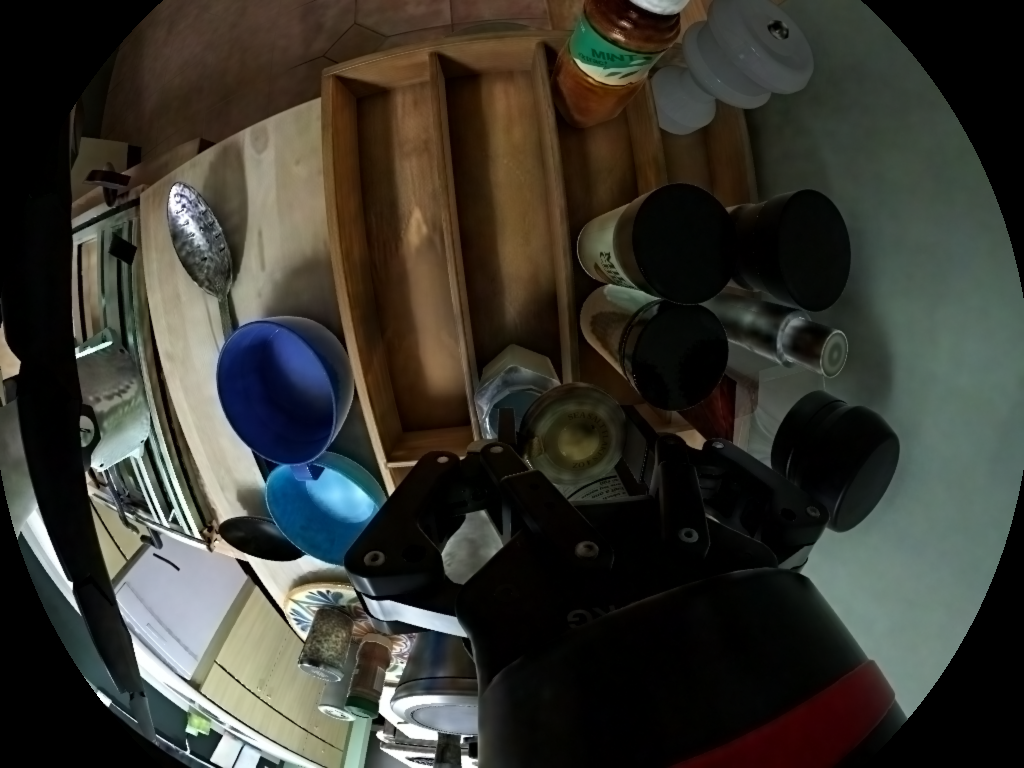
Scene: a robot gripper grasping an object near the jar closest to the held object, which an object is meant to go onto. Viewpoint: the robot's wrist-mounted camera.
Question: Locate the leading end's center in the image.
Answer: (573, 434)

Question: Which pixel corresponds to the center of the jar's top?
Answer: (524, 428)

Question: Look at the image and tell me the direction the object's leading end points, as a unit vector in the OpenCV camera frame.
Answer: [-0.04, -0.27, 0.96]

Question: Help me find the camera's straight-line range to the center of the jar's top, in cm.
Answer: 18.2 cm

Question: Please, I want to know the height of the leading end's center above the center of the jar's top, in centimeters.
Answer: 2.02

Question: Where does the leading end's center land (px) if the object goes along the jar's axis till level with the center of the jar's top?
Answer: (565, 416)

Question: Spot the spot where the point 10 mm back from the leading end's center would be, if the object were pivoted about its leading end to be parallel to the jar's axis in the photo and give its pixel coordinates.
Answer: (577, 445)

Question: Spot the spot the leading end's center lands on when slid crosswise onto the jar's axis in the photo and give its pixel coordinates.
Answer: (527, 448)

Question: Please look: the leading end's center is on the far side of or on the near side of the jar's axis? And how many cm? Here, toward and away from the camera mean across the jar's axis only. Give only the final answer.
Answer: 0.02 cm to the near side
